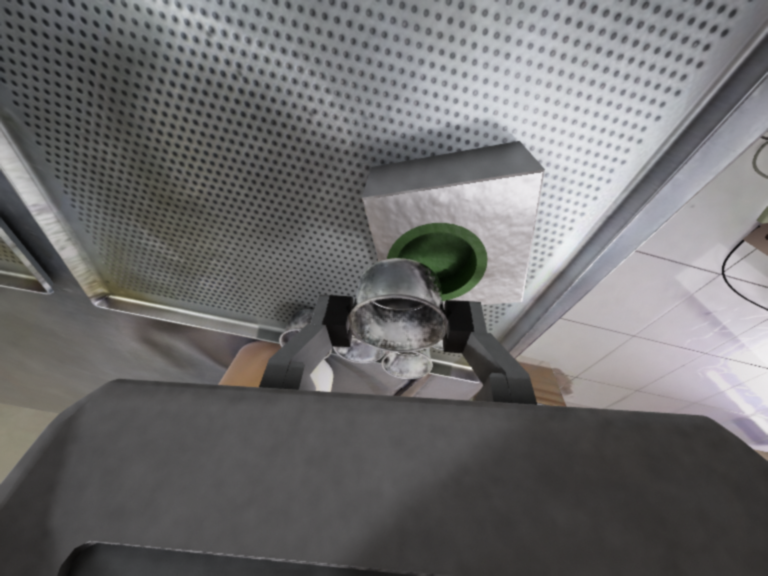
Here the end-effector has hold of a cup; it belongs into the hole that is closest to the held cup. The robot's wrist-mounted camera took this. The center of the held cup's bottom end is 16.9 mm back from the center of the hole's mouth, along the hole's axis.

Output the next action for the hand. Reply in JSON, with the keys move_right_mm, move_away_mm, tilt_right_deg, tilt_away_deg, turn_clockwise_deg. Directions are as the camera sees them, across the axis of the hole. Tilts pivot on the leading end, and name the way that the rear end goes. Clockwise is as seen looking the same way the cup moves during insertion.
{"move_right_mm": 18.1, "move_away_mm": 1.8, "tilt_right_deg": 0, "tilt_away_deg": -6, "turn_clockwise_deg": 0}
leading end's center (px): (399, 286)
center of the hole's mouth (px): (435, 266)
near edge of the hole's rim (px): (437, 232)
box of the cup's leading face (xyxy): [359, 256, 440, 310]
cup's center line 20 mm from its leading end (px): (397, 320)
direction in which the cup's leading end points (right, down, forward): [0.07, -0.75, 0.66]
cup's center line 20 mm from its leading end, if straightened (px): (397, 317)
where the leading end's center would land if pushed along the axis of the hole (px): (400, 264)
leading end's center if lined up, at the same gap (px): (437, 288)
